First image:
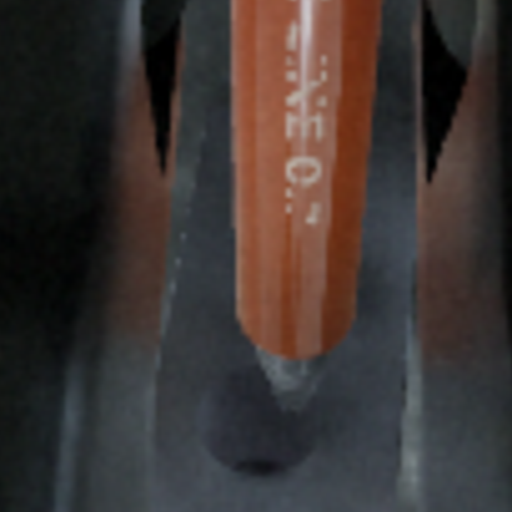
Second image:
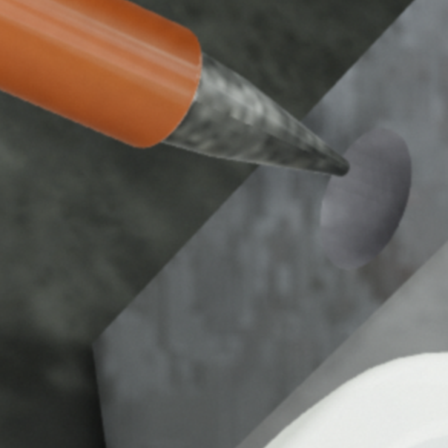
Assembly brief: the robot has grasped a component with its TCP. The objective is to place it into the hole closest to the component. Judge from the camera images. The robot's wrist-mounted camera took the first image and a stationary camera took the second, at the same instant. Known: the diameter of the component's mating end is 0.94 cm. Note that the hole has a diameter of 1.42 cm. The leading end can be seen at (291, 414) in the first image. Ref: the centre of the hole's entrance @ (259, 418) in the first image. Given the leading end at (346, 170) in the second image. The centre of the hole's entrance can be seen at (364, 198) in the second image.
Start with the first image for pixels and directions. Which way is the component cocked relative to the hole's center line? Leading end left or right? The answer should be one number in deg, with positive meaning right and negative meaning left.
0
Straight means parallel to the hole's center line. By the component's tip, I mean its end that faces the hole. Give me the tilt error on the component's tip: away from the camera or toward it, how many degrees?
Away from the camera, 3°
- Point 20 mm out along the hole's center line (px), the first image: (258, 317)
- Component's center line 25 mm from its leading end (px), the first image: (295, 295)
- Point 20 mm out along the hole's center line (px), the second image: (194, 135)
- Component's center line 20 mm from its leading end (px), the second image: (184, 98)
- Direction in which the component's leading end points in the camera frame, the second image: [0.75, 0.35, 0.56]
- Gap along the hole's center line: 1 mm
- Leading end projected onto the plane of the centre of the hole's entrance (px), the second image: (355, 173)
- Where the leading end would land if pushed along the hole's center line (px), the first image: (291, 419)
